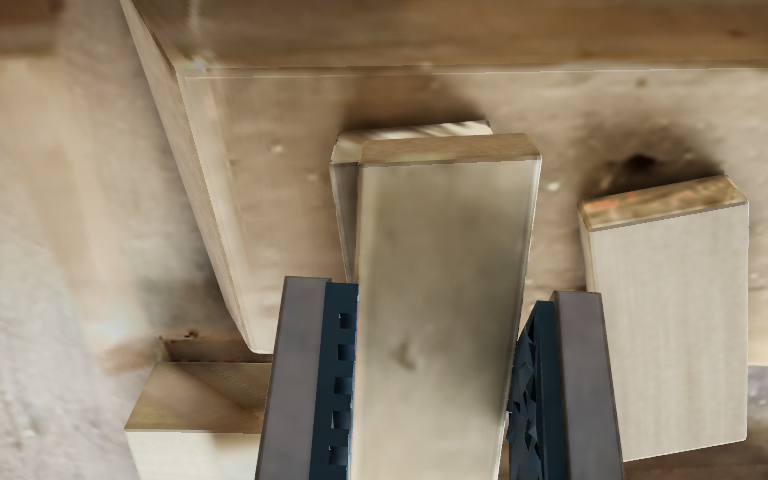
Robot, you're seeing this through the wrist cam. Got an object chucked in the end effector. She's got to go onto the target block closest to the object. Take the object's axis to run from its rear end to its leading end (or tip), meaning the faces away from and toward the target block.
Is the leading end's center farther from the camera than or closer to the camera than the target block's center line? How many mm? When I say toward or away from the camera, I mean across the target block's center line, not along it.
Farther, 0.1 mm
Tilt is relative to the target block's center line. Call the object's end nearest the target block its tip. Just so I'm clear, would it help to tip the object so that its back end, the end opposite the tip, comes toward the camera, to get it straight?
No
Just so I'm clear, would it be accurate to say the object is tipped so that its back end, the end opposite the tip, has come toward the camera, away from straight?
Yes
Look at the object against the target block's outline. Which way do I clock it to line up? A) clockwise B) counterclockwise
B
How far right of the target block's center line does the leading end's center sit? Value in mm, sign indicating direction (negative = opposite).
+0.5
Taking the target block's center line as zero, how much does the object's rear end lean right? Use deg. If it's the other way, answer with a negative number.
+1
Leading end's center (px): (430, 302)
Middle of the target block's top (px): (426, 290)
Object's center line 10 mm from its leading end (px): (432, 333)
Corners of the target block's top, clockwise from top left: (325, 162), (501, 146), (513, 400), (363, 411)
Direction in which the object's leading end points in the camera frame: [0.02, -0.35, 0.94]
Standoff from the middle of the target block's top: 3.5 mm
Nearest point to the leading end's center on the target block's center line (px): (426, 301)
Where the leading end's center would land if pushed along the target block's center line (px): (430, 290)
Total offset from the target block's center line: 0.6 mm
